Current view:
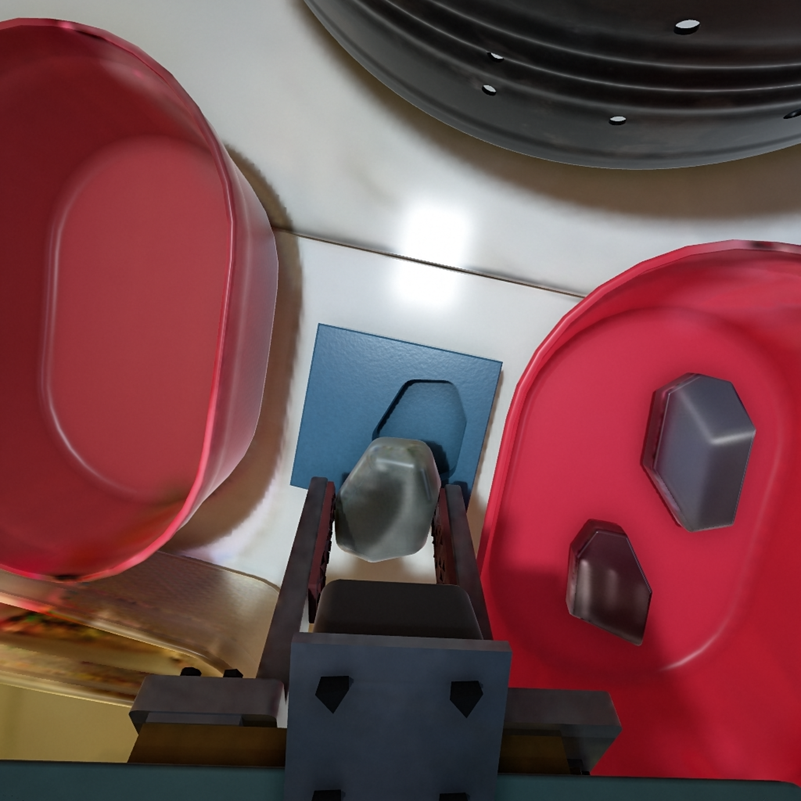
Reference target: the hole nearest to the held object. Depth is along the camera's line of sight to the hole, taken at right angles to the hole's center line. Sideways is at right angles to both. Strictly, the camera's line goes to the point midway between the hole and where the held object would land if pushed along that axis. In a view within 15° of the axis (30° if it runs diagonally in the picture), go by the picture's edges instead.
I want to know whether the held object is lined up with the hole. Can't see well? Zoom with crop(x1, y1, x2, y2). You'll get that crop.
crop(210, 280, 560, 630)
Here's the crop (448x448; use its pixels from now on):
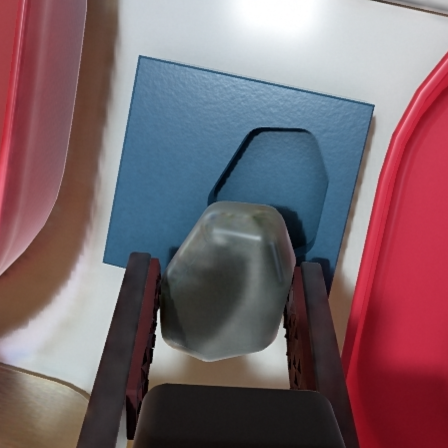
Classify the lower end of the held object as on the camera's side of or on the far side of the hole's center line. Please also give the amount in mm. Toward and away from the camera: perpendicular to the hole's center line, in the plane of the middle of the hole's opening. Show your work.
Leading end at (232, 264), hole at (265, 198)
Gap along the axis ≈ 15.9 mm
Pushed straight in, it lands at (240, 248)
Its miss has a component of 55.3 px away from the camera
Scale that way ≈ 3.18 px/mm
Offset = 55.3 / 3.18 = 17.4 mm
Answer: Far side, 17.4 mm
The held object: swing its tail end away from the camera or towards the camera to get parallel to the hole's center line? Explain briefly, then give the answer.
If it were straight, the held object would be seen about 20° from end-on
It's seen about 33° from end-on
Its tail end leans 33 - 20 = 13° away from the camera, so its leading end points towards the camera
Answer: Towards
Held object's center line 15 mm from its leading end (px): (219, 293)
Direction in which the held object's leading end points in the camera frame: [0.20, -0.33, 0.92]
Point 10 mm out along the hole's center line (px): (262, 205)
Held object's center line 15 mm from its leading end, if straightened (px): (222, 282)
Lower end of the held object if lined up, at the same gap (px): (259, 210)
